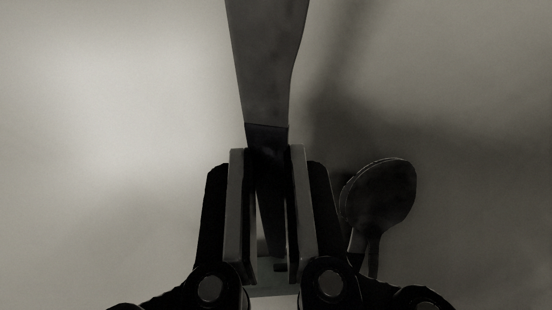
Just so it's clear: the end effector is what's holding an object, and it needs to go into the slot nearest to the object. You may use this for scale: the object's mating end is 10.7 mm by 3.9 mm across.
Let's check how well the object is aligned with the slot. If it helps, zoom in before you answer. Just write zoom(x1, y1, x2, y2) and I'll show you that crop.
zoom(250, 210, 350, 310)
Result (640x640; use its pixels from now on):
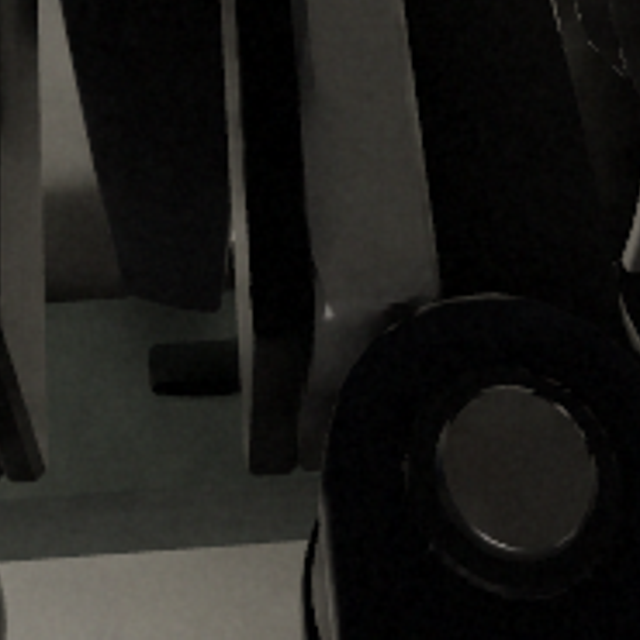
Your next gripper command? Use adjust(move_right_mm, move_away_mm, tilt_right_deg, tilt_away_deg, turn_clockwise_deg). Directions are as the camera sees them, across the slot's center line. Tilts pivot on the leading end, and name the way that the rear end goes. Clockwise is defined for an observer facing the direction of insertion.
adjust(3.2, -6.9, 0, 0, -16)
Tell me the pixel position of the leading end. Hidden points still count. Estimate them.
(174, 293)
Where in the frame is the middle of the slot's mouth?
(210, 368)
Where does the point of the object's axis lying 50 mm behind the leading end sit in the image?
(157, 65)
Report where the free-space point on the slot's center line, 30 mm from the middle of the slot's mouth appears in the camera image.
(208, 258)
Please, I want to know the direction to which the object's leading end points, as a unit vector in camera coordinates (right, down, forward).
[0.03, 0.64, 0.76]
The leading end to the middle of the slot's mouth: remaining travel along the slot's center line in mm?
0.9 mm
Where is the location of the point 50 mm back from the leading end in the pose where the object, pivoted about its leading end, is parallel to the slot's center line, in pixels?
(159, 68)
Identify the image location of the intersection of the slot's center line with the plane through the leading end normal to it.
(210, 365)
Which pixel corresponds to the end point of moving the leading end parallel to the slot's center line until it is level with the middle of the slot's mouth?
(174, 296)
